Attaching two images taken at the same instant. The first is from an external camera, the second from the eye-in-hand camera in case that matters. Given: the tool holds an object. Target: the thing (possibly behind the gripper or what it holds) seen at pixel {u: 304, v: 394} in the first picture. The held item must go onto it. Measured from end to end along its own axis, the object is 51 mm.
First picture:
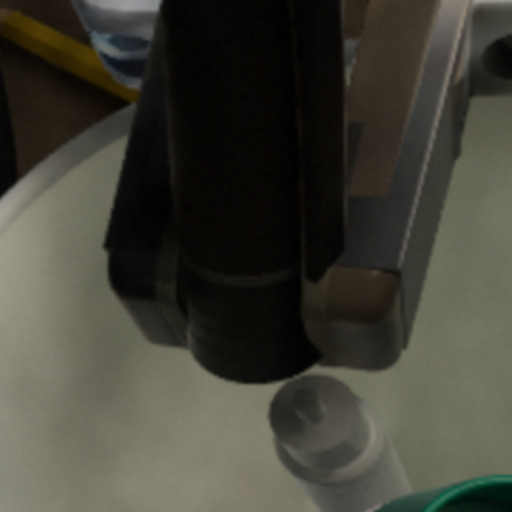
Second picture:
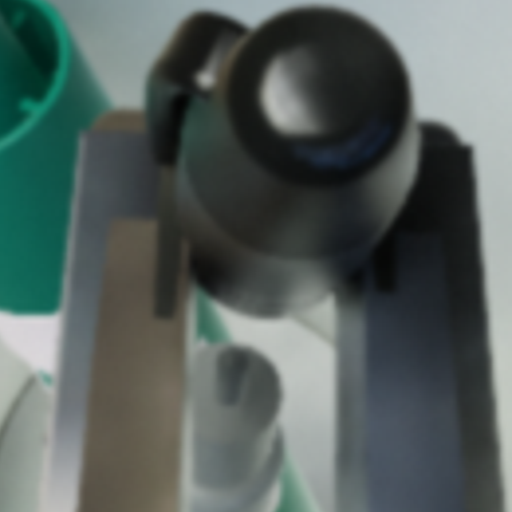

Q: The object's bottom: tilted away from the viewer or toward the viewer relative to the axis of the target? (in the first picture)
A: Toward
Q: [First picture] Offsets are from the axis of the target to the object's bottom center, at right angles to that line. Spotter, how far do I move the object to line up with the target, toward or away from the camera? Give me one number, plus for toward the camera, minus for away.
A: -5 mm
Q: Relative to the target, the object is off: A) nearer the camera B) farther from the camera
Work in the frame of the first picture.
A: A
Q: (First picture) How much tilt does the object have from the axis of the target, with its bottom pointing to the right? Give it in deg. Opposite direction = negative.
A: -4.0
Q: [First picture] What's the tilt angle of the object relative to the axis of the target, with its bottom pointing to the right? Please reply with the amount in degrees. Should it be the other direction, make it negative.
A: -4.0
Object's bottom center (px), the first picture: (258, 334)
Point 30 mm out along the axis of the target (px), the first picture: (280, 217)
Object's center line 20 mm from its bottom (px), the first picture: (250, 175)
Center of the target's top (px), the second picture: (233, 360)
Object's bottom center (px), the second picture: (269, 228)
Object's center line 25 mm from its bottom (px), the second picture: (286, 177)
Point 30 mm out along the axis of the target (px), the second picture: (256, 283)
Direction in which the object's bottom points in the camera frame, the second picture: [-0.06, 0.17, 0.98]
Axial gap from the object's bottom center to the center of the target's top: 20 mm
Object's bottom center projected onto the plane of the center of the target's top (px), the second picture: (252, 286)
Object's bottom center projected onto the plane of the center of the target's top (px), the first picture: (276, 438)
